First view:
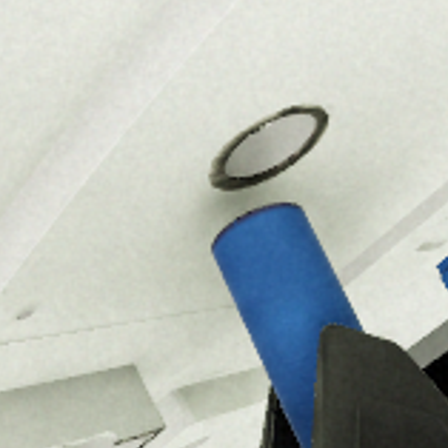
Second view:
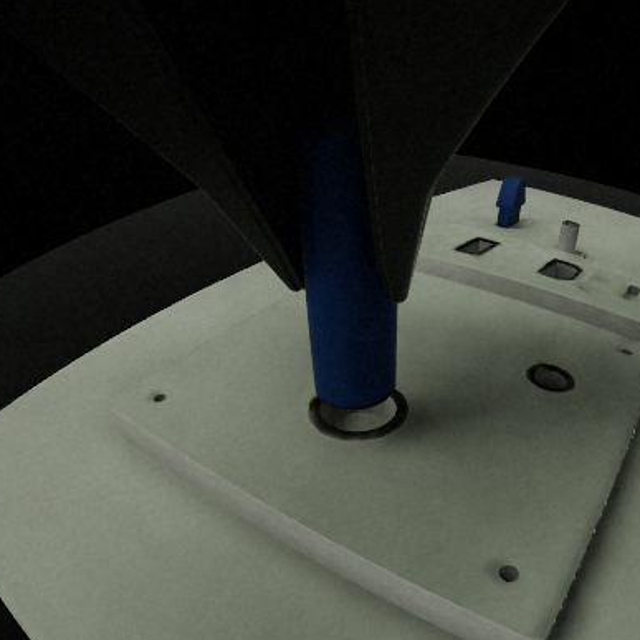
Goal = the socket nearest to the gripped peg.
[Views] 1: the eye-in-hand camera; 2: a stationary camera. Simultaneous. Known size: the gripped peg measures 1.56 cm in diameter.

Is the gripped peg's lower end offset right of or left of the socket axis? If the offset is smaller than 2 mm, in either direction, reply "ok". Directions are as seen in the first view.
left

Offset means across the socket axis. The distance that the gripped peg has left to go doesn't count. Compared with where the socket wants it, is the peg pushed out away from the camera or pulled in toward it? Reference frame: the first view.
Pulled in

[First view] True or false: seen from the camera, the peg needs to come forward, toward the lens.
False

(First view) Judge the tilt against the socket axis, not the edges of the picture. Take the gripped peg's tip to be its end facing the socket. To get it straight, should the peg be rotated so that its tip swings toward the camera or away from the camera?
Toward the camera

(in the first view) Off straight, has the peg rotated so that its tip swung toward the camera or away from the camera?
Away from the camera

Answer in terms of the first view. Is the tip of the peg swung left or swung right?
It's swung right.
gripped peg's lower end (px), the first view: [256, 229]
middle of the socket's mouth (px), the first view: [271, 148]
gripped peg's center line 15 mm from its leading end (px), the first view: [296, 313]
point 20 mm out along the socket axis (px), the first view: [333, 247]
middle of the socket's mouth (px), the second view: [358, 406]
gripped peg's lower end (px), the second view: [355, 384]
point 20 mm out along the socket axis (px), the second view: [356, 325]
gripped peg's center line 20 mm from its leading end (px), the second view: [351, 293]
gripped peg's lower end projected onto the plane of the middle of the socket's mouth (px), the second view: [357, 434]
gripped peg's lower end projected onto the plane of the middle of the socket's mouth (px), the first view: [220, 167]
